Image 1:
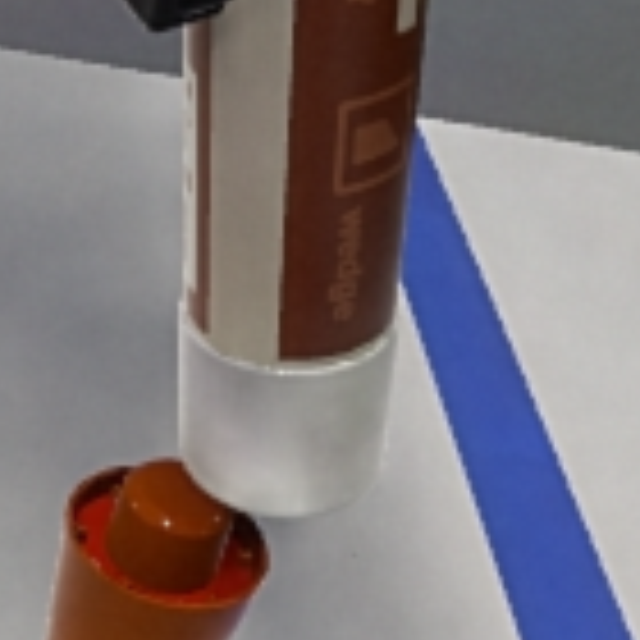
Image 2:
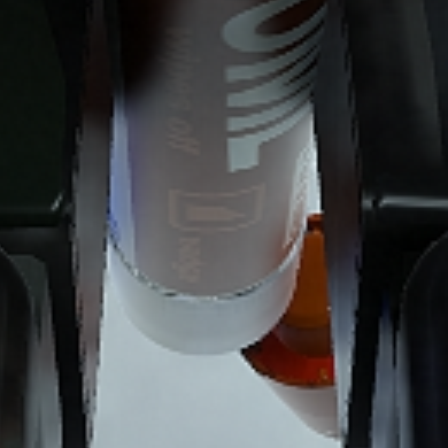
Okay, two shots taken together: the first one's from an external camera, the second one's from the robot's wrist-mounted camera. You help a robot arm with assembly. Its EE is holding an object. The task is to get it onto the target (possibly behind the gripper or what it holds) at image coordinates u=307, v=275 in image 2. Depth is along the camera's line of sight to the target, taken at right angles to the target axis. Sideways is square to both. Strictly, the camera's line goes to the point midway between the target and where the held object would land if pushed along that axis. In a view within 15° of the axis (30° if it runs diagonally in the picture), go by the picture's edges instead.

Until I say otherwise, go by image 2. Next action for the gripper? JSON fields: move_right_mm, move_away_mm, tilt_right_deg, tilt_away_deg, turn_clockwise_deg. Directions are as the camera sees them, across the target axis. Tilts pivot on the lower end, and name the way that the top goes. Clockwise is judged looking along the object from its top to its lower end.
{"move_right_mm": 8.7, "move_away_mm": -4.4, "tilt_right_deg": -10, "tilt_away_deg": 10, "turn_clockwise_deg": 0}
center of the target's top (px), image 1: [182, 489]
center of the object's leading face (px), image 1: [280, 451]
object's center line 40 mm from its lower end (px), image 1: [300, 59]
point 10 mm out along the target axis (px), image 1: [211, 403]
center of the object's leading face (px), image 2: [204, 268]
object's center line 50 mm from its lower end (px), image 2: [212, 33]
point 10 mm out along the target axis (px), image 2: [288, 231]
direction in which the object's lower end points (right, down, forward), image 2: [-0.07, 0.45, 0.89]
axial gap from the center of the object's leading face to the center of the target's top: 2.7 mm
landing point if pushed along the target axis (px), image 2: [210, 279]
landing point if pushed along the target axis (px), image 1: [271, 473]
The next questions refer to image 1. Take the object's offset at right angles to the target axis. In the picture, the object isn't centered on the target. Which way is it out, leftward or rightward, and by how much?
Rightward, 6.9 mm
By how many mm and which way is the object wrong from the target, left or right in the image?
6.9 mm right
